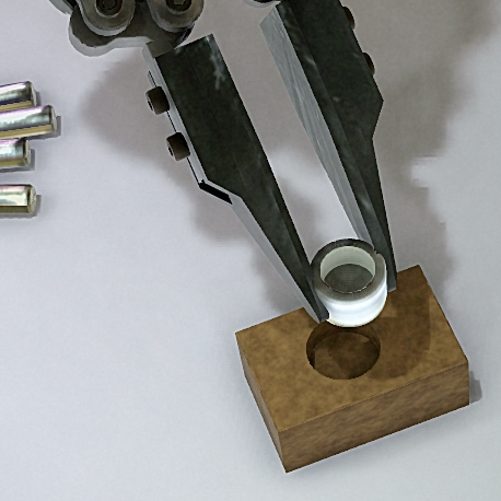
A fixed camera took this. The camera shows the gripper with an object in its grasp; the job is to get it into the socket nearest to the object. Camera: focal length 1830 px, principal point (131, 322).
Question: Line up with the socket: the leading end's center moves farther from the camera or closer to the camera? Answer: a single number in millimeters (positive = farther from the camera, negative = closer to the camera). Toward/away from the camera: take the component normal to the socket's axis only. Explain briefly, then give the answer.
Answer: Leading end at (350, 299), socket at (343, 347)
Gap along the axis ≈ 26.7 mm
Pushed straight in, it lands at (358, 365)
Its miss has a component of 19.3 px closer to the camera
Scale that way ≈ 4.04 px/mm
Offset = 19.3 / 4.04 = 4.8 mm
Answer: 4.8
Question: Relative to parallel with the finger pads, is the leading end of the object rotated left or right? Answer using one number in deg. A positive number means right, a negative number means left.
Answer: 0
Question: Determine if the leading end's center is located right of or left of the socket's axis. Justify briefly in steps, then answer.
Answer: Leading end at (350, 299), socket at (343, 347)
Gap along the axis ≈ 26.7 mm
Pushed straight in, it lands at (358, 365)
Its miss has a component of 12.6 px right
Scale that way ≈ 4.7 px/mm
Offset = 12.6 / 4.7 = 2.7 mm
Answer: right
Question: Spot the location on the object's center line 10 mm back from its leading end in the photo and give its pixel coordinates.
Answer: (348, 273)
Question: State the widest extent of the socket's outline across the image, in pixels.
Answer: 75
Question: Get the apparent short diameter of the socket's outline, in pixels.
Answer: 64
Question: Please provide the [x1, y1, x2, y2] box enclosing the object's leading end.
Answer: [314, 269, 386, 330]
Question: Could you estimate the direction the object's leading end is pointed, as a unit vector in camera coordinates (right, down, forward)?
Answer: [0.15, 0.51, 0.85]
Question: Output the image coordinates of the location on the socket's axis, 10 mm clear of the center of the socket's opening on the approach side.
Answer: (340, 323)
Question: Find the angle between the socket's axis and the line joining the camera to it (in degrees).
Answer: 30
